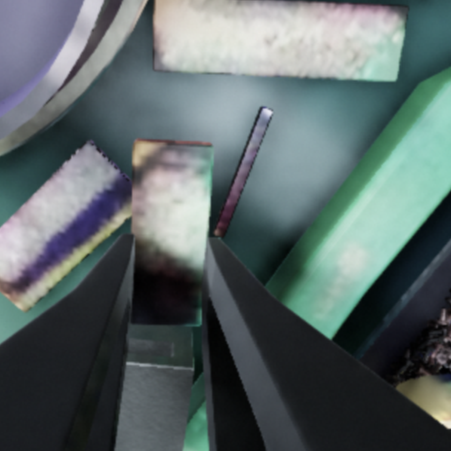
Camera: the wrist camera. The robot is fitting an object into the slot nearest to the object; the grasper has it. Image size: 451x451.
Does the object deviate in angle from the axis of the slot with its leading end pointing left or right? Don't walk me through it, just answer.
right
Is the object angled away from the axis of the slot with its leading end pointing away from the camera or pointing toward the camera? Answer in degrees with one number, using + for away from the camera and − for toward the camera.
0
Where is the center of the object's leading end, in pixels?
(165, 320)
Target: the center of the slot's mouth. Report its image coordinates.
(137, 346)
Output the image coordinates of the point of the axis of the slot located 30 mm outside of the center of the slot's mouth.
(147, 243)
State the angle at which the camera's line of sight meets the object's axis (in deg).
60 degrees
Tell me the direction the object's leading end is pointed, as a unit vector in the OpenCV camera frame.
[-0.05, 0.95, 0.30]
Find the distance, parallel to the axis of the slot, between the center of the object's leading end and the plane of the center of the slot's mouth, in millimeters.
9 mm
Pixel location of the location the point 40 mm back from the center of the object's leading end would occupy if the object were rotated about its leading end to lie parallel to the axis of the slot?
(182, 172)
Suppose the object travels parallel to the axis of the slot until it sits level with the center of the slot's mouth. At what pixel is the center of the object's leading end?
(162, 349)
